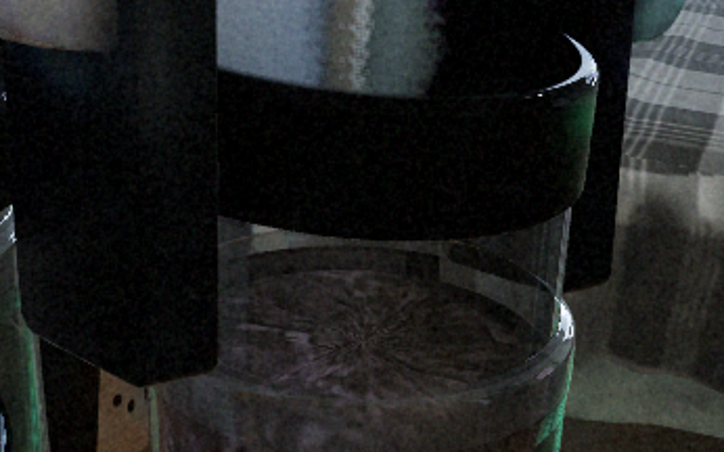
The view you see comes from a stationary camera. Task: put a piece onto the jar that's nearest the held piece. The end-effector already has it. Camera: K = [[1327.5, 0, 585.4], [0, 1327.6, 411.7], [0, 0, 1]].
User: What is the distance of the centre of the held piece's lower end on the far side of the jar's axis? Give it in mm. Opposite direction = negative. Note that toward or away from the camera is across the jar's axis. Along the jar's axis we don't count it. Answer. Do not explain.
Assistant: 1.4
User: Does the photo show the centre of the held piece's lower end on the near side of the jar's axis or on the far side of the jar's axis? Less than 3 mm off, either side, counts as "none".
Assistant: none
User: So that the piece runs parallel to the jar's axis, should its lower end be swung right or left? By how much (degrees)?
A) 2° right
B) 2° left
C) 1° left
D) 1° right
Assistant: A
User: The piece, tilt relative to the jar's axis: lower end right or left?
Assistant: Left
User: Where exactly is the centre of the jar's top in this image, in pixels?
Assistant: (364, 299)
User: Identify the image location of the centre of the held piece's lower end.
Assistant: (354, 153)
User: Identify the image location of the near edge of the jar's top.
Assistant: (362, 402)
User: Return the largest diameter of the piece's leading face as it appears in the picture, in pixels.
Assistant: 476
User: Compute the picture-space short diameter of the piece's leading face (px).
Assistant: 152
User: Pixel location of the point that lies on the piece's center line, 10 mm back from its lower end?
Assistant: (361, 51)
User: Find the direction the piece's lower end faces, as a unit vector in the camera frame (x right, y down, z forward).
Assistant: [-0.15, 0.87, 0.47]
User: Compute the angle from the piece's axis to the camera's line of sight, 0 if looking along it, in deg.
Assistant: 72
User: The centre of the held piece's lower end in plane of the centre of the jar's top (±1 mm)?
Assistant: No
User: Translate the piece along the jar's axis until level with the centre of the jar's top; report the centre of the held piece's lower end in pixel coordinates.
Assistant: (350, 293)
